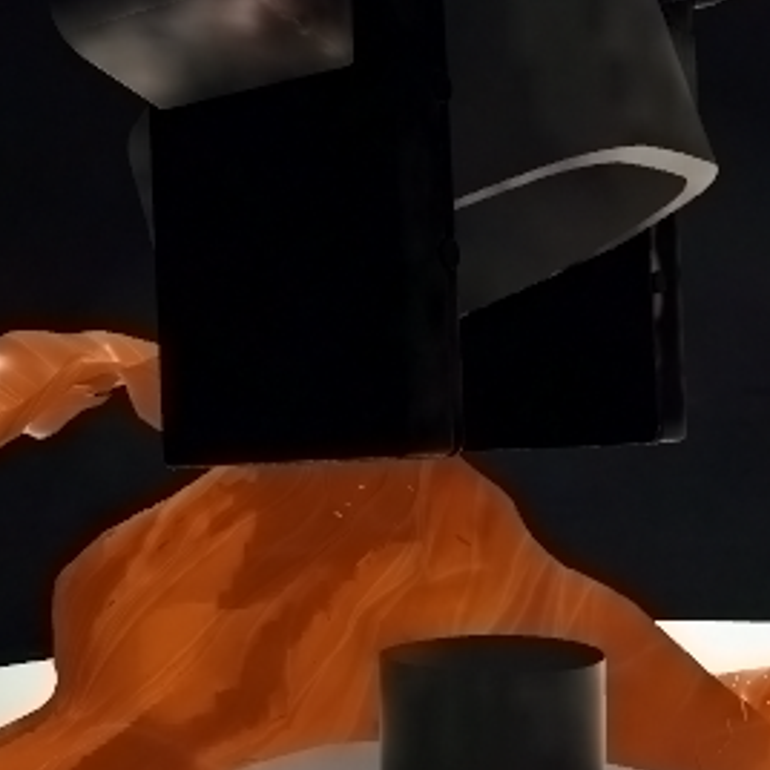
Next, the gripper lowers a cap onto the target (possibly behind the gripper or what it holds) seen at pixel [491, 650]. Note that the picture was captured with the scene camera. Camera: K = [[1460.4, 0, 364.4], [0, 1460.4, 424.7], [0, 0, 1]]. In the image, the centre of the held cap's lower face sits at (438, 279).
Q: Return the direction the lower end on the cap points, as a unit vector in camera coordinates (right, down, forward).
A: [0.28, 0.94, -0.18]

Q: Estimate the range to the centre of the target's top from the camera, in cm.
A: 11.8 cm

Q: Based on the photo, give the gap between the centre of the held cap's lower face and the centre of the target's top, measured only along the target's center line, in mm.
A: 29.4 mm

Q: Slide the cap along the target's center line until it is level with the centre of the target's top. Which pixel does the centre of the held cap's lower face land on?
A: (437, 651)

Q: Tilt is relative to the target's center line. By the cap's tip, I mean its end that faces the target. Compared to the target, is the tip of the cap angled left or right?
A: Right.

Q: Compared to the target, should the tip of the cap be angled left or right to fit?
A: Left.

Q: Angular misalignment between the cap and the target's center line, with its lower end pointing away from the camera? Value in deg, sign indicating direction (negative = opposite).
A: -10

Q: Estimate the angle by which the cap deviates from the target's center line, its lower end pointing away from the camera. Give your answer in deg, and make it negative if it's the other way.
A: -10
